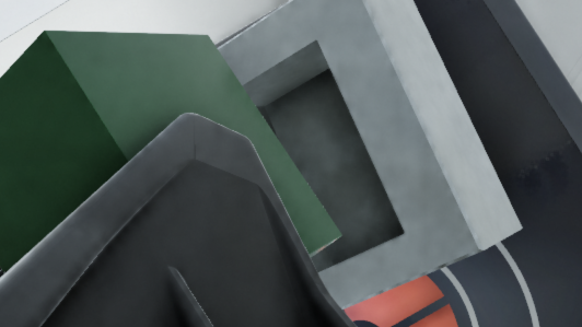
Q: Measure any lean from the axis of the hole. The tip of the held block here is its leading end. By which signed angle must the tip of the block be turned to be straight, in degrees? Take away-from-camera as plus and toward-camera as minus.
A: -2°
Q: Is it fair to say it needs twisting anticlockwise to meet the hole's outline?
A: No
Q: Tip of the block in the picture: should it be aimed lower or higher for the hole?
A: lower
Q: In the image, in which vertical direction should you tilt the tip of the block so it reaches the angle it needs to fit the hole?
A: Down
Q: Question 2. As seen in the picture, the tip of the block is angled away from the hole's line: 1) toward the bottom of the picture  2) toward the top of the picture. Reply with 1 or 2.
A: 2
